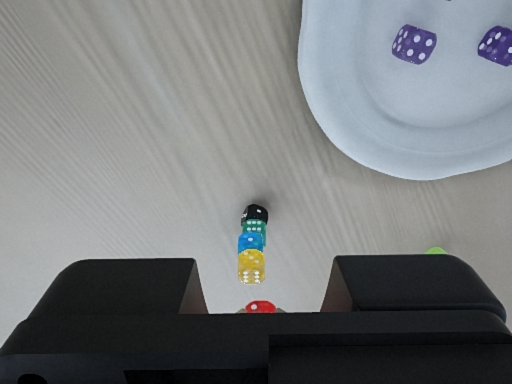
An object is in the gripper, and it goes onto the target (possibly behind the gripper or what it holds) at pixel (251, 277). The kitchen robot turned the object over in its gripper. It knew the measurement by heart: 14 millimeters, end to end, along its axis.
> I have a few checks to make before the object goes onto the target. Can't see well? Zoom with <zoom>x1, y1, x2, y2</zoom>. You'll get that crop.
<zoom>210, 230, 310, 330</zoom>
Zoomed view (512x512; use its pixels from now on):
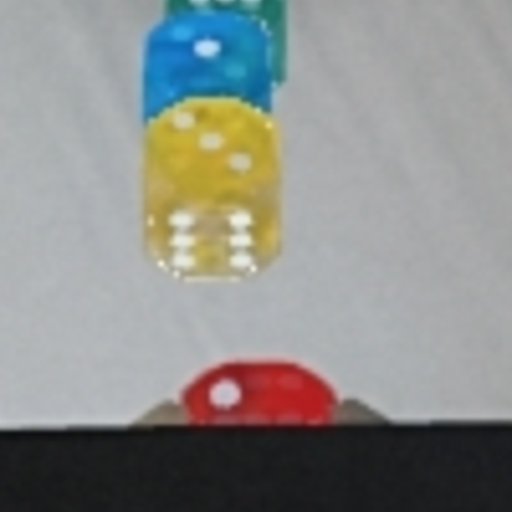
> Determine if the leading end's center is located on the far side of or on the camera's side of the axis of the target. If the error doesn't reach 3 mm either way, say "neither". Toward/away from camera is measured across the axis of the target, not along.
neither
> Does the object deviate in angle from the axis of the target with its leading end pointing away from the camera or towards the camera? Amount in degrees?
towards, 3°
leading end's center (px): x=257, y=400
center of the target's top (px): x=211, y=241
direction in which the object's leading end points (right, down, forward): [-0.01, -0.61, 0.80]
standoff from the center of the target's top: 19.2 mm
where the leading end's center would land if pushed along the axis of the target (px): x=255, y=239
